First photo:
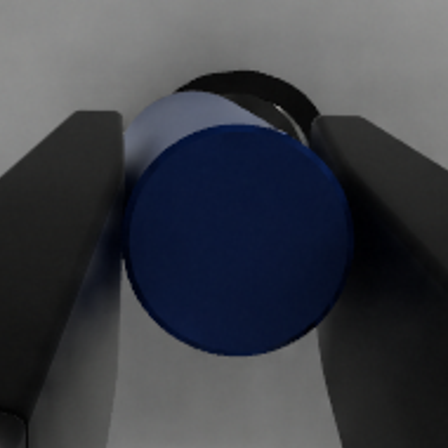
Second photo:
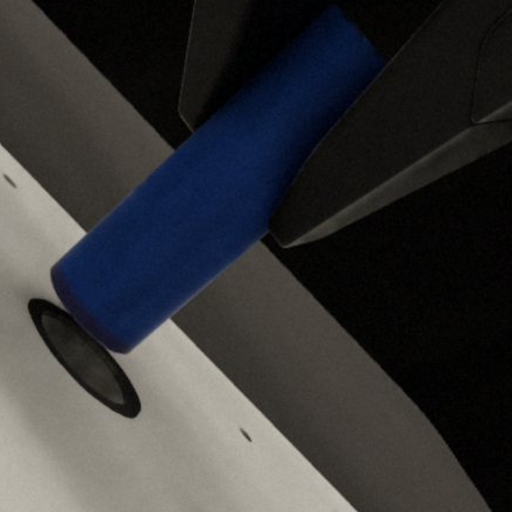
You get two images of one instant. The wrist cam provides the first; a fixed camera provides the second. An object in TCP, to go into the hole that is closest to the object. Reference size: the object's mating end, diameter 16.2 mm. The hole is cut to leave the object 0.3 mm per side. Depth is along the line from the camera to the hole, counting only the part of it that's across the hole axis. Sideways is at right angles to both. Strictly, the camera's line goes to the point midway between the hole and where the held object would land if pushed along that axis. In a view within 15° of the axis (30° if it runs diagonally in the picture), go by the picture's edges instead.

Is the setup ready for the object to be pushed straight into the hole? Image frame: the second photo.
Not yet. Tilt the object's back end 2° away from the camera, pivoting on its leading end. Move the object 4.4 mm down in the image and 2.3 mm towards the camera. Then push it straight in.
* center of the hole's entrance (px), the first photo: (235, 171)
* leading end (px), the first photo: (192, 166)
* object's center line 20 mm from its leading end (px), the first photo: (206, 187)
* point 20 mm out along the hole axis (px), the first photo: (248, 186)
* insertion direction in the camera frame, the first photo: [0.03, 0.04, 1.00]
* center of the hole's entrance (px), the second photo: (85, 357)
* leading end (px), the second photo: (88, 311)
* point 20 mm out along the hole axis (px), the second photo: (190, 260)
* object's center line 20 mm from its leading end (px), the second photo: (195, 216)
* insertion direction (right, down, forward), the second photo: [-0.72, 0.62, 0.30]
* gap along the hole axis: 4.2 mm
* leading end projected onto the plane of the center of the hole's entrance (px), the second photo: (67, 331)
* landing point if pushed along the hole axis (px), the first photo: (191, 163)

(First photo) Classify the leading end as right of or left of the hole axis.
left
